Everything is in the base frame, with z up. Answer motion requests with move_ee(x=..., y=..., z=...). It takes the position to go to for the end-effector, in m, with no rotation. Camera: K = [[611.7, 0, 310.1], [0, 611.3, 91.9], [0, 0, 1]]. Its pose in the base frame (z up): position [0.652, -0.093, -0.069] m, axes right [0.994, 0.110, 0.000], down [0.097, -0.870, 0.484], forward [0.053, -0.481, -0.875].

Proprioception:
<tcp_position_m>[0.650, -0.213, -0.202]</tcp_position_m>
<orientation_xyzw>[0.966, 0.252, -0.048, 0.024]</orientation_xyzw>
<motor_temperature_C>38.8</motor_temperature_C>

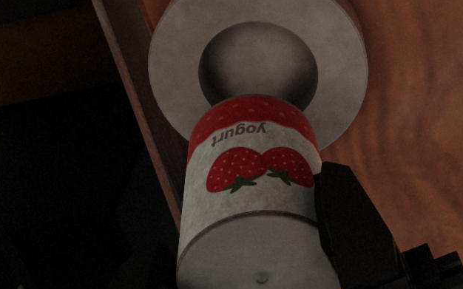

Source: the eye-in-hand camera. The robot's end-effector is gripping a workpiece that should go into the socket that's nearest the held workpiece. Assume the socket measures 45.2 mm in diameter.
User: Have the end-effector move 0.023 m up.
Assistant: move_ee(x=0.650, y=-0.213, z=-0.179)

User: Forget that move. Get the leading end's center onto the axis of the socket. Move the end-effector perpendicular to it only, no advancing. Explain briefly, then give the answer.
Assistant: Now at [0.650, -0.213, -0.202]
Move by [-0.001, 0.012, 0.000]
x: 0.650 - 0.001 = 0.649
y: -0.213 + 0.012 = -0.201
z: -0.202 + 0.000 = -0.202
So: move_ee(x=0.649, y=-0.201, z=-0.202)
